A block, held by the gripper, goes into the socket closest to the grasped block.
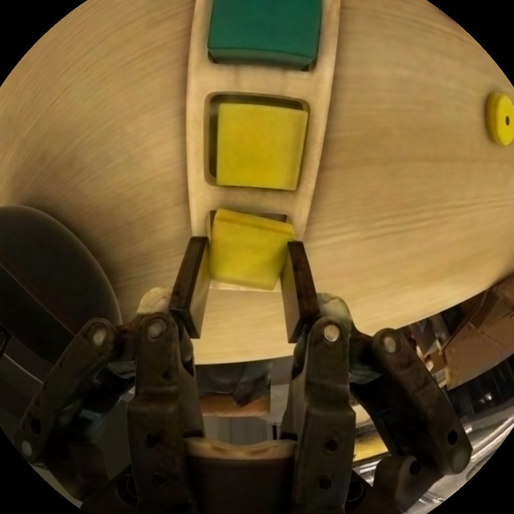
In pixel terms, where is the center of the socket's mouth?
(246,247)

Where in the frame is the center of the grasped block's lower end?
(247,245)

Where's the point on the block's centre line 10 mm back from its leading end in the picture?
(246,258)

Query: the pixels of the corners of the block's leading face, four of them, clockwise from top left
(218,207), (292,223), (271,277), (208,265)

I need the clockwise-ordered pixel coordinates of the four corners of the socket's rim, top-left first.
(204,209), (293,215), (280,278), (209,274)

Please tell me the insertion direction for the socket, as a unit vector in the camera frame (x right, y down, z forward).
[-0.02, -0.62, 0.79]

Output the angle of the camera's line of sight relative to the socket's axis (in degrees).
35.8°

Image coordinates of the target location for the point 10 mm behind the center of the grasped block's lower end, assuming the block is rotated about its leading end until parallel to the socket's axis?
(247,259)

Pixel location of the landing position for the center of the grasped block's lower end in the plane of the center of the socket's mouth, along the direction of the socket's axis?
(247,239)

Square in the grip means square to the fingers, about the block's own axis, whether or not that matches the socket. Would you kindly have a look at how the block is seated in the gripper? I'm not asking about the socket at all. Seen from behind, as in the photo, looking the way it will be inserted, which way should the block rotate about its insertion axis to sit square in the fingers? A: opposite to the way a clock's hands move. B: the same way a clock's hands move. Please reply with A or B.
A

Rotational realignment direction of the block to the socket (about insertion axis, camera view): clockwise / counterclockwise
counterclockwise

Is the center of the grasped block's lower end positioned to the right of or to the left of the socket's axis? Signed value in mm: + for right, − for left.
0.3

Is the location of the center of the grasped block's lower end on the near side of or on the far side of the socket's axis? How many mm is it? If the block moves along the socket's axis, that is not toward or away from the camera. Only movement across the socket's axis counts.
Near side, 4.8 mm

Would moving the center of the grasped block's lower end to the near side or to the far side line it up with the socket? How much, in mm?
Far side, 4.8 mm
